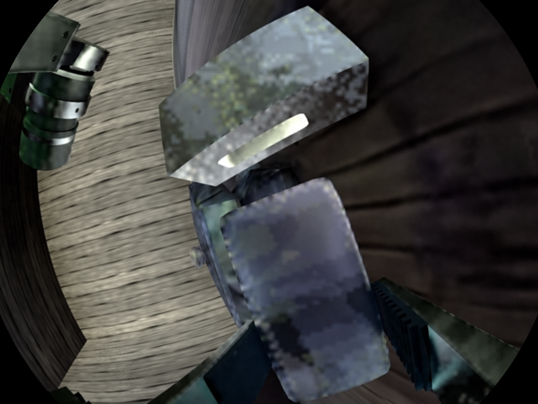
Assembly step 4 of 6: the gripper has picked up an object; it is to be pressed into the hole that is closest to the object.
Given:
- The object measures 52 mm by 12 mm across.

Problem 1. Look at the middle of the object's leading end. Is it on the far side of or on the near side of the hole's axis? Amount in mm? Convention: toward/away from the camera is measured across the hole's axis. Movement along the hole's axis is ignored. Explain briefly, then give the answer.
Leading end at (273, 197), hole at (262, 142)
Gap along the axis ≈ 36.4 mm
Pushed straight in, it lands at (247, 130)
Its miss has a component of 16.7 px to the near side
Scale that way ≈ 0.95 px/mm
Offset = 16.7 / 0.95 = 17.6 mm
=> 17.6 mm to the near side
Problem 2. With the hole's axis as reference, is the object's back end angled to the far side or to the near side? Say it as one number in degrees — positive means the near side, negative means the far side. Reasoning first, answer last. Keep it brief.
If it were straight, the object would be seen about 77° from end-on
It's seen about 77° from end-on
Its back end leans 77 - 77 = 0°
=> 0
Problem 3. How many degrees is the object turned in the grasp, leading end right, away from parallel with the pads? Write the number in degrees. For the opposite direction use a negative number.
0
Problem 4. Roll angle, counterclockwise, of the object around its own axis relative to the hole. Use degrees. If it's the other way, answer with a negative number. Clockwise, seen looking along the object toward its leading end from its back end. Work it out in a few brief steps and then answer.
Across its leading end, its midline runs from (222, 216) to (325, 177)
Matched to the hole, that would run from (229, 217) to (325, 173)
So it's rolled about 15° clockwise
=> -15
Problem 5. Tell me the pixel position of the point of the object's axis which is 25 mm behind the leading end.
(293, 252)
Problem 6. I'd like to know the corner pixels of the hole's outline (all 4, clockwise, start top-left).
(214, 162), (303, 111), (309, 125), (230, 168)
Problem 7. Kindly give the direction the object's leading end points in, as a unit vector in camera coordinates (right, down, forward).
[-0.33, -0.92, 0.22]
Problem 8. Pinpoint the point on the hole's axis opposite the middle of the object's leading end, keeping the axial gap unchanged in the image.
(286, 200)
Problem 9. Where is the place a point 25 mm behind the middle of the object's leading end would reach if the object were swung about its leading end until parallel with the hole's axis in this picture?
(294, 252)
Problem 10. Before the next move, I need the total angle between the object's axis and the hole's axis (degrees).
1
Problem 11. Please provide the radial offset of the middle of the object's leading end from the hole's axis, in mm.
18.3
